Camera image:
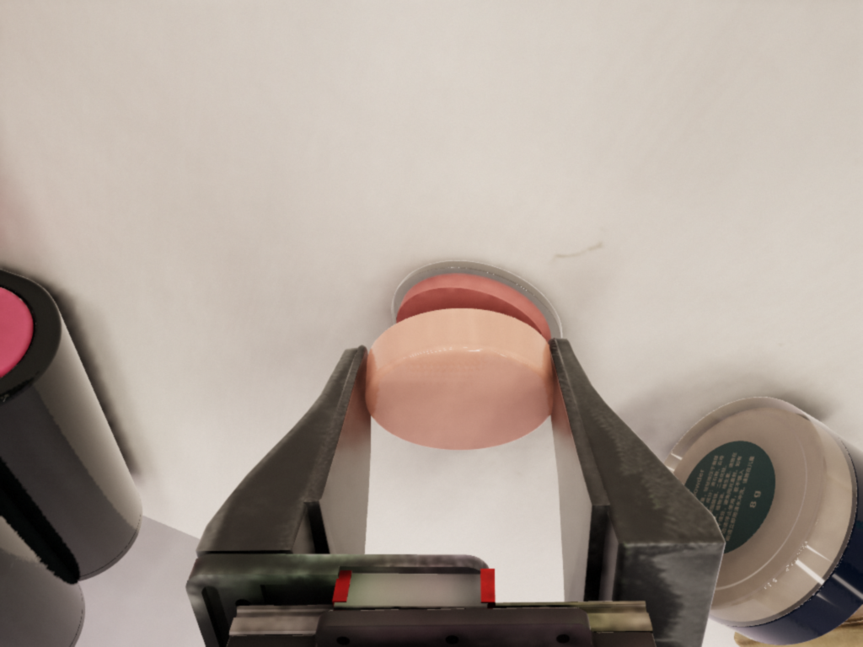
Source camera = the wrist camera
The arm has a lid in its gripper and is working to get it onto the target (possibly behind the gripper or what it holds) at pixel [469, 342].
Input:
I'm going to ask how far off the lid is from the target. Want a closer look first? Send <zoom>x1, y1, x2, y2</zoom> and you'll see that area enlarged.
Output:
<zoom>290, 200, 590, 500</zoom>
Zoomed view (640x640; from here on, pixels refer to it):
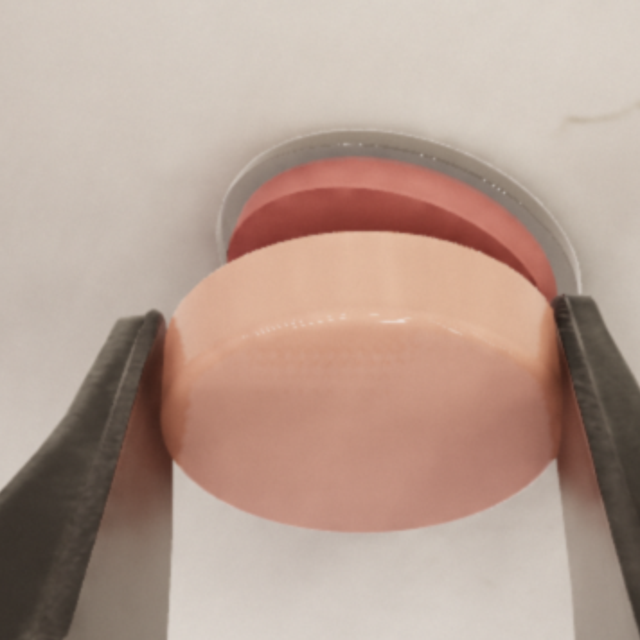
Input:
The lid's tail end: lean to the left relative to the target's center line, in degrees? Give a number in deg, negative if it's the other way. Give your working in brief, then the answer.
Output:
Leading end at (362, 356)
10 mm back along its center line: (363, 416)
If it were straight, that would be at (344, 413)
The difference has a component of 19.3 px to the right
At about 7.31 px/mm, that's 19.3 / 7.31 = 2.6 mm
Its tail end leans asin(2.6 / 10) = 15° that way, so its leading end points to the left
Answer: -15
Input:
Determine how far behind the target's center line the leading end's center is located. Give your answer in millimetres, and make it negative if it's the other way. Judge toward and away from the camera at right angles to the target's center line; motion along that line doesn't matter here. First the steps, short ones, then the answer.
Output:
Leading end at (362, 356), target at (384, 304)
Gap along the axis ≈ 9.7 mm
Pushed straight on, it lands at (379, 304)
Its miss has a component of 1.8 px away from the viewer
Scale that way ≈ 4.14 px/mm
Offset = 1.8 / 4.14 = 0.4 mm
Answer: +0.4
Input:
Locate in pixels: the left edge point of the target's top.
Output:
(224, 253)
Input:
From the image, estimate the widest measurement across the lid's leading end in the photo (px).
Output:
397 px
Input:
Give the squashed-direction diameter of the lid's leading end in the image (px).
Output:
229 px
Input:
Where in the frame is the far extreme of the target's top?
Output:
(355, 392)
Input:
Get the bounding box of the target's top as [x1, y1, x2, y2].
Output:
[224, 189, 550, 404]
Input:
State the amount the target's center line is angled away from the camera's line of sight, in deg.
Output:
53°
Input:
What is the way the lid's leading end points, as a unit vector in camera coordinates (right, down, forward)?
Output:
[0.01, -0.78, 0.63]
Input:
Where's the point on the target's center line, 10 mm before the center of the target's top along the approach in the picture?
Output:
(366, 358)
